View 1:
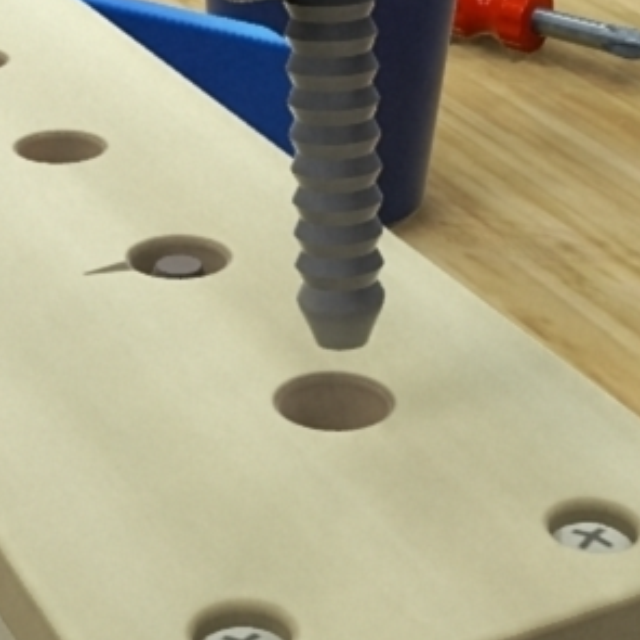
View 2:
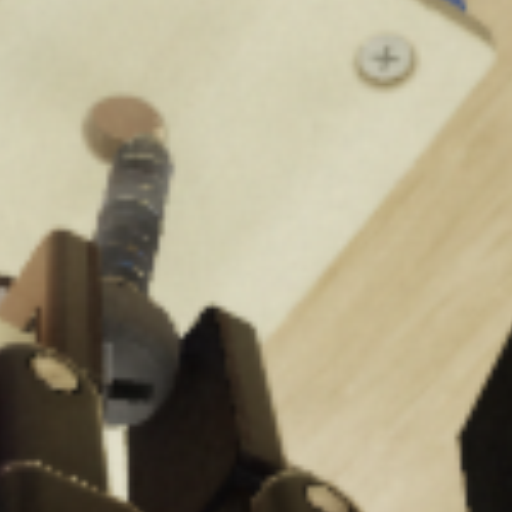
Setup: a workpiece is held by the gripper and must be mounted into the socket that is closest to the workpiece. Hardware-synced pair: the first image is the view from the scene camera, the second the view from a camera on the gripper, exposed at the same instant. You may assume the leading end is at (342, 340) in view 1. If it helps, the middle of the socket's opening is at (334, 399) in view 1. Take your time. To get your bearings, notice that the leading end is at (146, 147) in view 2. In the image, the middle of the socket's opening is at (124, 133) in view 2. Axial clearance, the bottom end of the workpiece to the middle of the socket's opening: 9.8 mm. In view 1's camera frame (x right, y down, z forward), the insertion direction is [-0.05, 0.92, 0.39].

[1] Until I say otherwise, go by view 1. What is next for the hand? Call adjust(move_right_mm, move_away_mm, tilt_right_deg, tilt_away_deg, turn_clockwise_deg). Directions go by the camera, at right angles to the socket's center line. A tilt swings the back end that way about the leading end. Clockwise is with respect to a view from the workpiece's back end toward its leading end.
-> adjust(-0.7, 5.2, 4, -6, 0)
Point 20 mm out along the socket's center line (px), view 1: (340, 228)
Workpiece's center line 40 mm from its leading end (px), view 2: (105, 328)
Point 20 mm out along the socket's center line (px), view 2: (112, 199)
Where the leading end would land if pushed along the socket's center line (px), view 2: (151, 116)
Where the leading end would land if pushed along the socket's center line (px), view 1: (339, 424)
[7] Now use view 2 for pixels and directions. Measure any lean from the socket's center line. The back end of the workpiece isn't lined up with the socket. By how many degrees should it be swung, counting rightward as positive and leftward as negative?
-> +2.5°
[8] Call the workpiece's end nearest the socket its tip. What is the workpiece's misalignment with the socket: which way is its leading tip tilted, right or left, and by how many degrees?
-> Right, 2.5 degrees
